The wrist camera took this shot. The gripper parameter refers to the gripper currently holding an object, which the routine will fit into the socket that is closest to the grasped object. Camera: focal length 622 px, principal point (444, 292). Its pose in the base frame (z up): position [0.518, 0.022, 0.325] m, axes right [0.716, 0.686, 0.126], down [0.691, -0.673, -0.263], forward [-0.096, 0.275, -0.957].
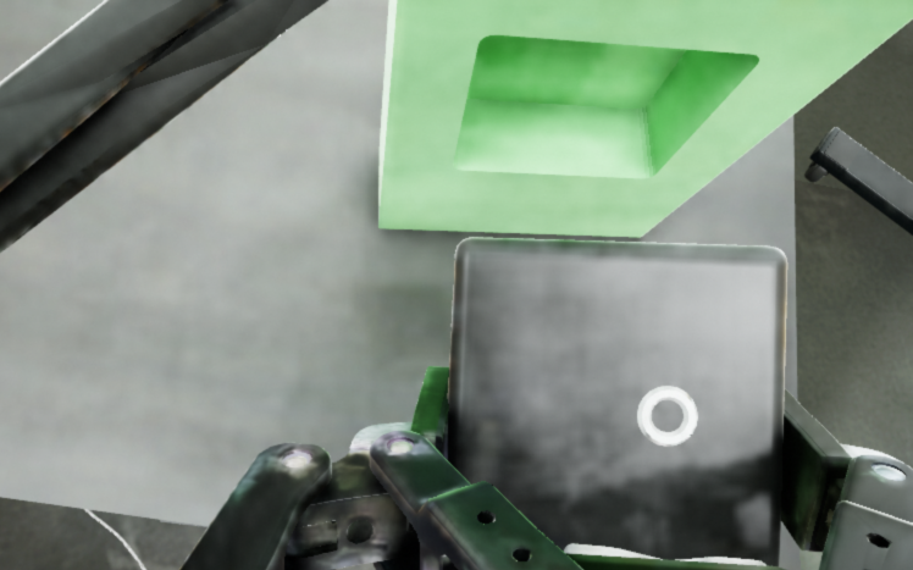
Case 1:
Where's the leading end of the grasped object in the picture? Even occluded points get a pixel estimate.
(599, 257)
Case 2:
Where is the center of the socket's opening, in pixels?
(583, 121)
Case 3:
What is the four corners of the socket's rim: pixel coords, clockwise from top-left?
(483, 33), (775, 56), (649, 179), (443, 169)
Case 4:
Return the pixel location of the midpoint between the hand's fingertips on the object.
(590, 393)
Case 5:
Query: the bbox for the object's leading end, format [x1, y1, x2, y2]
[460, 234, 801, 273]
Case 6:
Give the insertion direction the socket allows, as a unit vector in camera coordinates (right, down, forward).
[-0.01, -0.96, 0.26]
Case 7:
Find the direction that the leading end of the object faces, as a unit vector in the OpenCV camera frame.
[0.04, -1.00, 0.05]
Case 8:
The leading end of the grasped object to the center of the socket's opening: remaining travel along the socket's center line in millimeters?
46.1 mm
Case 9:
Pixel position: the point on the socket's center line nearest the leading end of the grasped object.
(595, 264)
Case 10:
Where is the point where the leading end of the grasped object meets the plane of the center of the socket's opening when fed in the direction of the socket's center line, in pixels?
(586, 110)
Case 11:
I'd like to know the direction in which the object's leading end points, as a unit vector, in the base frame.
[-0.67, 0.71, 0.22]
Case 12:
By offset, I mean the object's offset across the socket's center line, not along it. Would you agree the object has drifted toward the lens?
Yes
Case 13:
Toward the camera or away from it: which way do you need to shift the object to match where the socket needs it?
Away
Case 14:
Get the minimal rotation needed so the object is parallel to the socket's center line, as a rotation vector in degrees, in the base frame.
[-9, -9, 2]
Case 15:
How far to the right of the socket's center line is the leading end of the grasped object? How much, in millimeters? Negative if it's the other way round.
1.1
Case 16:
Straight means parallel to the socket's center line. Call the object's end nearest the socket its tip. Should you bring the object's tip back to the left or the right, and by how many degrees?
The left, 6.1°
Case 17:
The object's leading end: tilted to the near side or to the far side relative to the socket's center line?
near side
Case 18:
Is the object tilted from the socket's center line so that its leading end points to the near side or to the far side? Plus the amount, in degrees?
near side, 11.1 deg
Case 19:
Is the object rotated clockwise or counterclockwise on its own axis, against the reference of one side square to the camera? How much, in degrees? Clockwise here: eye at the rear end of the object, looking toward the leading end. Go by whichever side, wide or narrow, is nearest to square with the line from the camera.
clockwise, 10.0 deg
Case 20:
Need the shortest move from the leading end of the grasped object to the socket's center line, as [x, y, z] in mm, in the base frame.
[0.9, 0.9, -6.1]
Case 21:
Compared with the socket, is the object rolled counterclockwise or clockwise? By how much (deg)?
counterclockwise, 11.2 deg
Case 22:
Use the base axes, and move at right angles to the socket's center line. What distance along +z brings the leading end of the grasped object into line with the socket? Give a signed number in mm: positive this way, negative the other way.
-6.1
